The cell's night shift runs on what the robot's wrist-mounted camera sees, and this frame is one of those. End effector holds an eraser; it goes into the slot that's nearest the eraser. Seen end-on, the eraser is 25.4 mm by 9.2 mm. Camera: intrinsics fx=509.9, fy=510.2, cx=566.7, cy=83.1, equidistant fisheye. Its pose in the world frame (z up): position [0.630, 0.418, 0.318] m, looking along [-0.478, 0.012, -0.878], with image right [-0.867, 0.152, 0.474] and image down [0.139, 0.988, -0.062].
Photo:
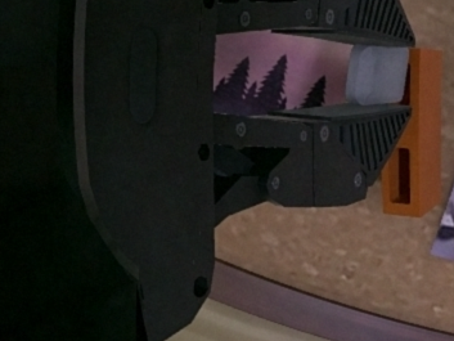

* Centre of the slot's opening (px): (399, 92)
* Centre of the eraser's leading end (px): (397, 73)
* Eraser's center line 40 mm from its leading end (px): (359, 74)
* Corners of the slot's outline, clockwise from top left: (389, 62), (410, 63), (409, 121), (388, 120)
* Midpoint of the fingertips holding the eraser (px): (382, 75)
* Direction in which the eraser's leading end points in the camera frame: [0.06, -0.03, 1.00]
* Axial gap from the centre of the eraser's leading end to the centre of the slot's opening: 0.2 mm
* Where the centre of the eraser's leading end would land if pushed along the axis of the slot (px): (398, 73)

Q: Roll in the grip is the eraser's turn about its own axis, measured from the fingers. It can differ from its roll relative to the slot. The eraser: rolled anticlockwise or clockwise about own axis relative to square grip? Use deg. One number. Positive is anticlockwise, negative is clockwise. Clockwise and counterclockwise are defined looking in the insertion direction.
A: -7

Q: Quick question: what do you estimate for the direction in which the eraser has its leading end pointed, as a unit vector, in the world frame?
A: [-0.54, -0.01, -0.84]

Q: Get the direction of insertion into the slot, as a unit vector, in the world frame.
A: [-0.55, 0.00, -0.84]

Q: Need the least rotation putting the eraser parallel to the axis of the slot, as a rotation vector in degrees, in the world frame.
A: [1, 1, 0]

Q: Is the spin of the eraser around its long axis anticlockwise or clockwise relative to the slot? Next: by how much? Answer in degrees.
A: Clockwise, 8 deg

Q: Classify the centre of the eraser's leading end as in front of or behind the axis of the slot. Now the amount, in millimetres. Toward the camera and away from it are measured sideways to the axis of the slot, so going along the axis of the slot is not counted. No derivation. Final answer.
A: 0.0 mm

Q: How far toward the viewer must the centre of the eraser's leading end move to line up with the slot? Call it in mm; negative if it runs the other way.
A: 0.0
